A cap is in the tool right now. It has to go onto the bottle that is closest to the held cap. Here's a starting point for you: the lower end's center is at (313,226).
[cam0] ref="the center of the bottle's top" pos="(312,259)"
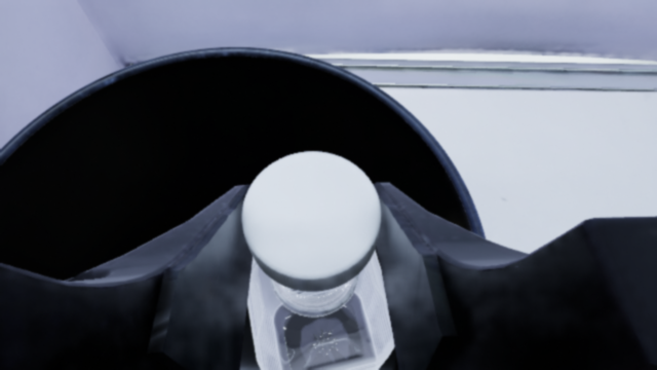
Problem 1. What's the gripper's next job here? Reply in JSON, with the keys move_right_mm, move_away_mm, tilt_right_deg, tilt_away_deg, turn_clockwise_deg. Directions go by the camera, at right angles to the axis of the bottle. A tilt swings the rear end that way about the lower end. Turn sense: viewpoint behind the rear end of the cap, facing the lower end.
{"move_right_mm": -1.7, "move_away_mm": 10.1, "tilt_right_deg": 0, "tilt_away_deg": 0, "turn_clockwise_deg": 0}
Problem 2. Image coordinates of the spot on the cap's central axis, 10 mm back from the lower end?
(311,213)
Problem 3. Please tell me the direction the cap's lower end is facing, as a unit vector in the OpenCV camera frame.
[0.01, 0.46, 0.89]
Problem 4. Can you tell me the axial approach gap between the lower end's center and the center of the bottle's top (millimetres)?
60.0
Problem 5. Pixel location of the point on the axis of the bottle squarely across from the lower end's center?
(303,197)
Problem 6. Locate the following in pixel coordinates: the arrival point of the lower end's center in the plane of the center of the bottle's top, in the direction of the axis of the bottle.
(319,281)
